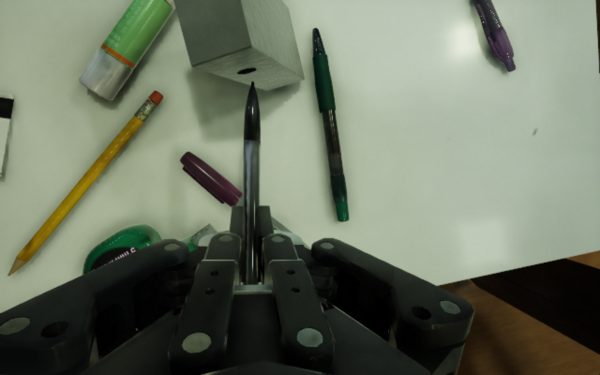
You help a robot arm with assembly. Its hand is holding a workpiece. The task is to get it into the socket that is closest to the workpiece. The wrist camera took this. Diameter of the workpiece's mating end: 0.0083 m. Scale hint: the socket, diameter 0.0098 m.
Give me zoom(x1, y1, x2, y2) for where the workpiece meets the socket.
zoom(200, 50, 320, 170)
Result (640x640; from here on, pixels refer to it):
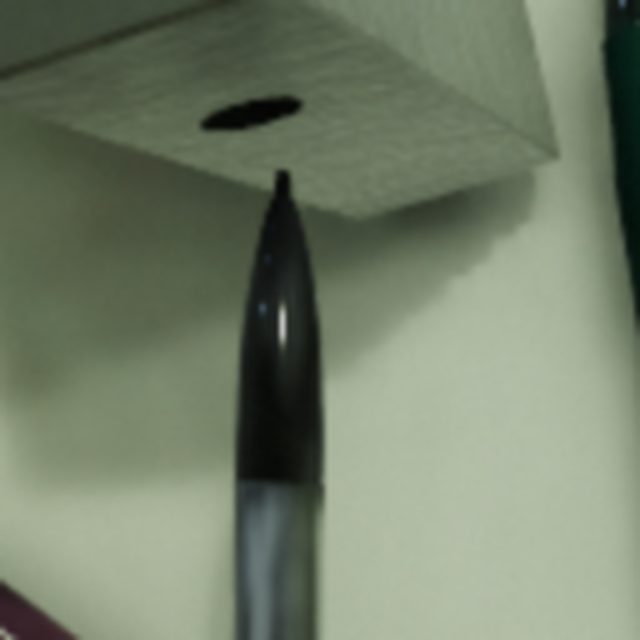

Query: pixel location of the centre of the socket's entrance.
(251, 114)

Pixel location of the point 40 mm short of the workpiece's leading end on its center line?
(277, 607)

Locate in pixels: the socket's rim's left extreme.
(199, 126)

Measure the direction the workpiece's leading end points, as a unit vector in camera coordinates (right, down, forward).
[0.03, -0.99, -0.10]

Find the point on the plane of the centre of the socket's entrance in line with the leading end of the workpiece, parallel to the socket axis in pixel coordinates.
(268, 109)

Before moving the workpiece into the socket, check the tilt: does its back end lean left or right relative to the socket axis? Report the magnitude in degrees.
left, 15°

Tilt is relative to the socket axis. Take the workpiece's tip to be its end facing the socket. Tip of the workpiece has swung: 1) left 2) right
2

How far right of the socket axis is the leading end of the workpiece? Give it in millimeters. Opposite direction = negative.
2

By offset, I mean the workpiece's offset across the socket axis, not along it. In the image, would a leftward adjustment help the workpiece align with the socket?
Yes

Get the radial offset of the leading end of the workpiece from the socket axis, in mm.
2 mm
